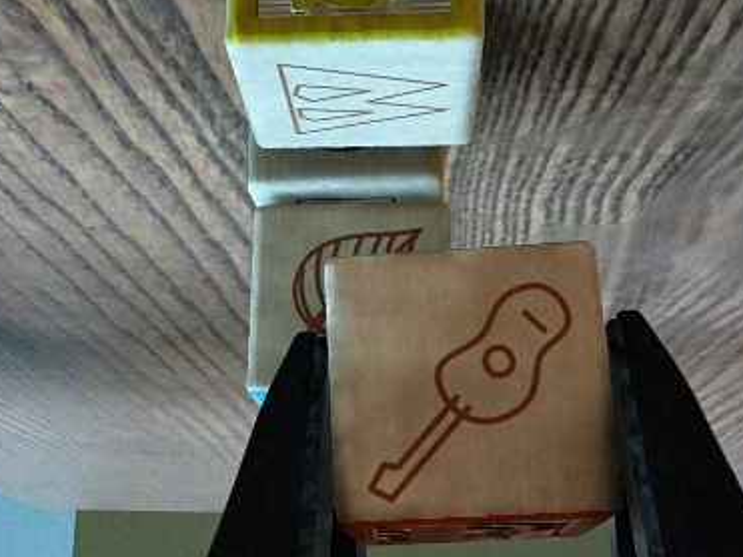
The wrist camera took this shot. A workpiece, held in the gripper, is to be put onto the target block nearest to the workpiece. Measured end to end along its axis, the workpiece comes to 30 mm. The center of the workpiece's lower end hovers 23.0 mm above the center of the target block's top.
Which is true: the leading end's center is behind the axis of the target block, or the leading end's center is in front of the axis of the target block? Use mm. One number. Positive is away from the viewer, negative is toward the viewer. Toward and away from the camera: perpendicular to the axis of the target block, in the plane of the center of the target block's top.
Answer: 3
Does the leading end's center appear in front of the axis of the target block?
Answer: No
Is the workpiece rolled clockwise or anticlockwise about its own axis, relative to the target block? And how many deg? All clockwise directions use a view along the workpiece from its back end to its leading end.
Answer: 0°
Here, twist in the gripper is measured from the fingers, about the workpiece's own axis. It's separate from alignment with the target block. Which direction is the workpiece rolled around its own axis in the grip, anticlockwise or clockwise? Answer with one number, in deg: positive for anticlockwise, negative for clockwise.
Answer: -5
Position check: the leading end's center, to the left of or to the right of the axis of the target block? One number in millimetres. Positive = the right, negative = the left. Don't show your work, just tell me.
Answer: 12
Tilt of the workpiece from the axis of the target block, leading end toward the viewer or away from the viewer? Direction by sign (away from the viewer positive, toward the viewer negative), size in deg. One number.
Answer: 0
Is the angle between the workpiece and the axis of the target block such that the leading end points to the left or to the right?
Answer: Left
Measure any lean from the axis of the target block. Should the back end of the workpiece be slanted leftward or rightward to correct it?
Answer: It should be slanted leftward.
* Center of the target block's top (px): (358, 101)
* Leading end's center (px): (454, 284)
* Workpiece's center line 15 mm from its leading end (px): (463, 405)
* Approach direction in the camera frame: [0.03, -0.96, 0.28]
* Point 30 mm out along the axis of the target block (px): (355, 332)
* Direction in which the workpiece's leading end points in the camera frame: [-0.03, -0.96, 0.28]
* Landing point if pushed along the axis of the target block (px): (452, 111)
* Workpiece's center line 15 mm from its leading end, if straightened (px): (455, 405)
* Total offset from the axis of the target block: 12 mm
